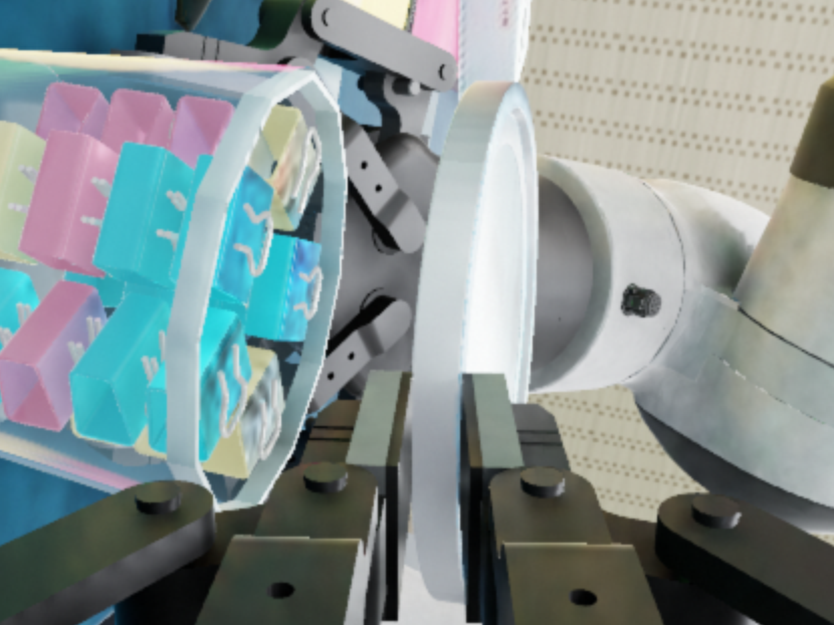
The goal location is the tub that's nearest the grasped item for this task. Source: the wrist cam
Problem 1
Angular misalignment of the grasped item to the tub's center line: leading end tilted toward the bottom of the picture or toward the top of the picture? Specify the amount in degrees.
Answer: 6 degrees down
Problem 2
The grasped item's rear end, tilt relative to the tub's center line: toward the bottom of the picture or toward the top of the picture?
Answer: up
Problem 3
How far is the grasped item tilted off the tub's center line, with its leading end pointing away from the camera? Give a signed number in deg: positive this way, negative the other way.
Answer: 4
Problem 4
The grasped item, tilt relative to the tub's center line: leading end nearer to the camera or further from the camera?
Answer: further
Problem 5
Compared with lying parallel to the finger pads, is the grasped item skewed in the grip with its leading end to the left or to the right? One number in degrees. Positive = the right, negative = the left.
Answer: -78
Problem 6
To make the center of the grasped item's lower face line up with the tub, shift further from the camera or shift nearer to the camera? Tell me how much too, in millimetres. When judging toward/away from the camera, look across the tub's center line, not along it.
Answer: 1.3 mm further
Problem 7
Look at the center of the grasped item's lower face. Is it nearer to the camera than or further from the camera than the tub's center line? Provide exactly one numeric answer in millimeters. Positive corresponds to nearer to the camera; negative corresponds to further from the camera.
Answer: 1.3
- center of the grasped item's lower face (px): (468, 340)
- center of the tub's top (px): (285, 301)
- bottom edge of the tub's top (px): (243, 522)
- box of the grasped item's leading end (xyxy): [408, 80, 505, 600]
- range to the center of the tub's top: 21.7 cm
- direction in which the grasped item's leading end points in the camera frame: [-0.97, -0.07, 0.23]
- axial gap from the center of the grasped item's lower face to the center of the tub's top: 40.5 mm
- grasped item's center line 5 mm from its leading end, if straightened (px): (491, 344)
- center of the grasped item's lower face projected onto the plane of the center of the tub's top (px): (283, 304)
